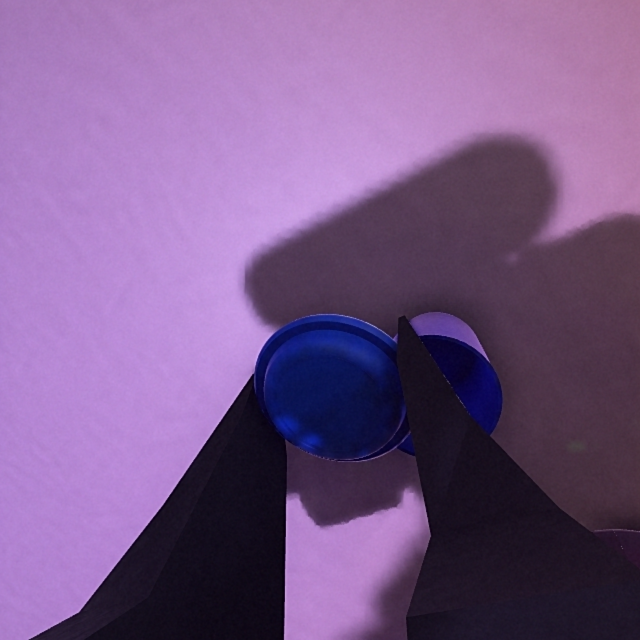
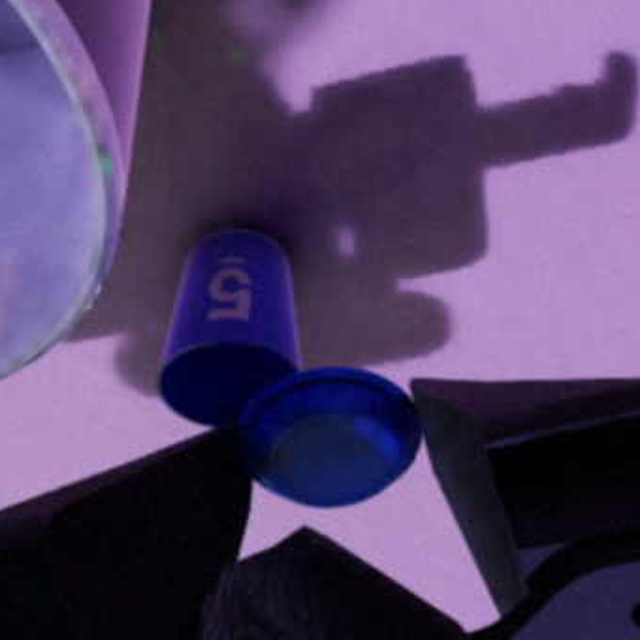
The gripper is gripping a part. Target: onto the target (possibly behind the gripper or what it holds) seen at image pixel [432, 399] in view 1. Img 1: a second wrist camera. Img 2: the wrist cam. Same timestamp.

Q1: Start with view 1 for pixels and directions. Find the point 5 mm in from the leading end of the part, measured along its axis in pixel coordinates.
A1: [331, 400]

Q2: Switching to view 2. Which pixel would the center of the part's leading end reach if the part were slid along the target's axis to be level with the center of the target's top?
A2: [327, 408]

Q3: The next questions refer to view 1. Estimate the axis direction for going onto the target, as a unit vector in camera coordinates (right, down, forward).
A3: [0.22, -0.25, 0.94]

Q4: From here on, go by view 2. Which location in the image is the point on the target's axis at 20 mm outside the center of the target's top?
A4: [223, 477]

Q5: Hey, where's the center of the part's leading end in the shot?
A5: [328, 433]

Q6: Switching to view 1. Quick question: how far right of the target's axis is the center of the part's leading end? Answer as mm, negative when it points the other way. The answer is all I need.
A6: -21.4

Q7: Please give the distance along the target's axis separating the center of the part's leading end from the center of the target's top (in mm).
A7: 6.1 mm

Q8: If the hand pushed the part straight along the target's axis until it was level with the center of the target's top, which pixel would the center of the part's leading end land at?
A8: [341, 379]

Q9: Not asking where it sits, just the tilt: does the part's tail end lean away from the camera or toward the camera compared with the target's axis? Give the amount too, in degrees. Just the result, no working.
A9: away, 11°

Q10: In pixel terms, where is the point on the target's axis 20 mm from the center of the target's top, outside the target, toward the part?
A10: [429, 438]

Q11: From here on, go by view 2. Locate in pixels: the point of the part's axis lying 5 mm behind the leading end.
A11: [331, 452]

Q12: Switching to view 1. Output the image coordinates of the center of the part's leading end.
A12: [336, 388]

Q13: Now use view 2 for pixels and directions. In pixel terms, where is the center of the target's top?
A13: [229, 388]

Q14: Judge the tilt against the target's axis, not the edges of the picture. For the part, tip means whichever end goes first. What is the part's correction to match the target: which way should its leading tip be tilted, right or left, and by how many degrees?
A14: Right, 3 degrees

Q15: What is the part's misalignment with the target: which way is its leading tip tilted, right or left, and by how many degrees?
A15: Left, 3 degrees
